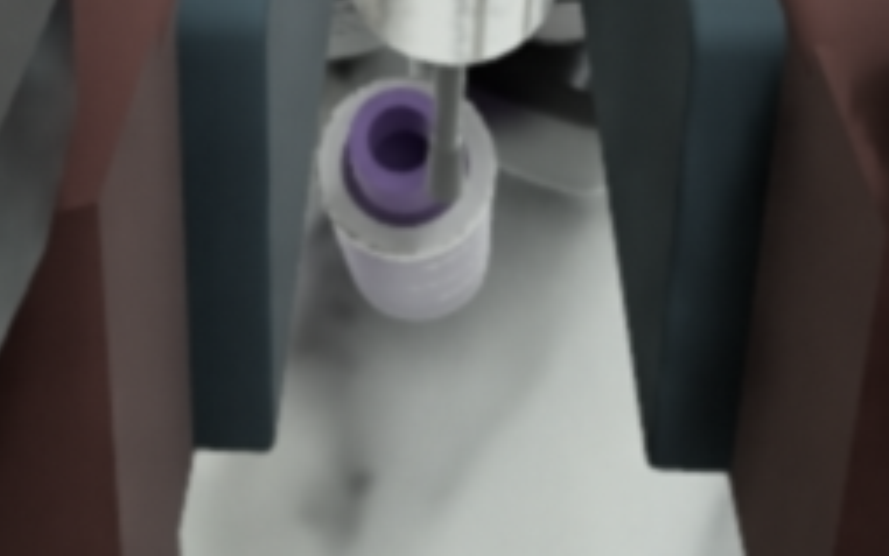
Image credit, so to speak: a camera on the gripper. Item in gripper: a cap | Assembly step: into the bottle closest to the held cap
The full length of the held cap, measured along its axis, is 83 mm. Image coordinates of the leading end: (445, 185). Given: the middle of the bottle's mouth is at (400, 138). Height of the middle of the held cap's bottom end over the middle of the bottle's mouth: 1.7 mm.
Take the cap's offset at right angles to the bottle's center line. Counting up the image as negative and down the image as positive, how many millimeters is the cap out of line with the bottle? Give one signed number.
+5.4 mm
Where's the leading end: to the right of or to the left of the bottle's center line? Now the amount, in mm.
right, 4.5 mm
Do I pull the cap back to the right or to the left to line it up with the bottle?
left
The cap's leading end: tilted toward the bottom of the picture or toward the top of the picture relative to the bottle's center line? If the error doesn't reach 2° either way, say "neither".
down
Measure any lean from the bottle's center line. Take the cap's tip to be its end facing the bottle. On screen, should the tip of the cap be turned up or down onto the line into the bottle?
up
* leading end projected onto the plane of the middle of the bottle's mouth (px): (445, 189)
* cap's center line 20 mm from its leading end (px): (447, 109)
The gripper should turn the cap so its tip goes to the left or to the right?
So the tip goes to the right.
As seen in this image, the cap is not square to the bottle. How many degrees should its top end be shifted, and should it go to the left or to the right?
2 degrees, to the left
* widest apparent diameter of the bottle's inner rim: 69 px
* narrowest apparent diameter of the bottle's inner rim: 67 px
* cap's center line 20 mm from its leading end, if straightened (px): (442, 137)
